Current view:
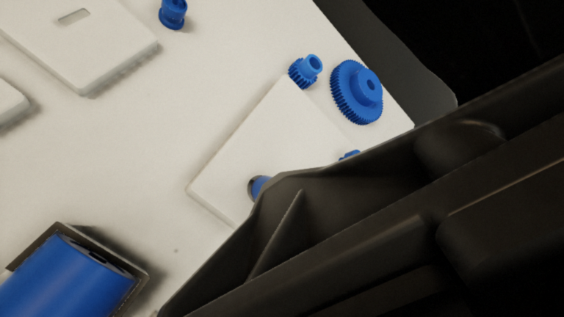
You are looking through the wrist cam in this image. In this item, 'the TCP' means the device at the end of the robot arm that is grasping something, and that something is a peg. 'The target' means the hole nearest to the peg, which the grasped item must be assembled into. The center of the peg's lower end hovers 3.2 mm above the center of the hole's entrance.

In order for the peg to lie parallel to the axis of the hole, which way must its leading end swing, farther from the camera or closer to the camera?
closer
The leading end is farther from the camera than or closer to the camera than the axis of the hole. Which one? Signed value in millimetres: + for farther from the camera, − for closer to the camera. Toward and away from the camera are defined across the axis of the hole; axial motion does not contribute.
0.1
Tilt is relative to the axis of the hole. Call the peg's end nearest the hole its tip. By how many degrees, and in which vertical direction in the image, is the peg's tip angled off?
14° up
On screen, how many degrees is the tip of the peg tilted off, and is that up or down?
14°, up
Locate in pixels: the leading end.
[263, 189]
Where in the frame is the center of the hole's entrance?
[260, 189]
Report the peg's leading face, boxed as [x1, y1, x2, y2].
[250, 175, 276, 203]
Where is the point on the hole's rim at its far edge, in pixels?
[272, 185]
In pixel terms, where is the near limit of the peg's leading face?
[250, 193]
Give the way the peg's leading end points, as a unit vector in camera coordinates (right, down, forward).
[-0.47, -0.02, 0.88]
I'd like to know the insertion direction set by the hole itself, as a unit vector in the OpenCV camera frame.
[-0.53, 0.25, 0.81]
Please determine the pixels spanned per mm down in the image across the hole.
1.8
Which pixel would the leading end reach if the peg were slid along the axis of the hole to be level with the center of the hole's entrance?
[261, 190]
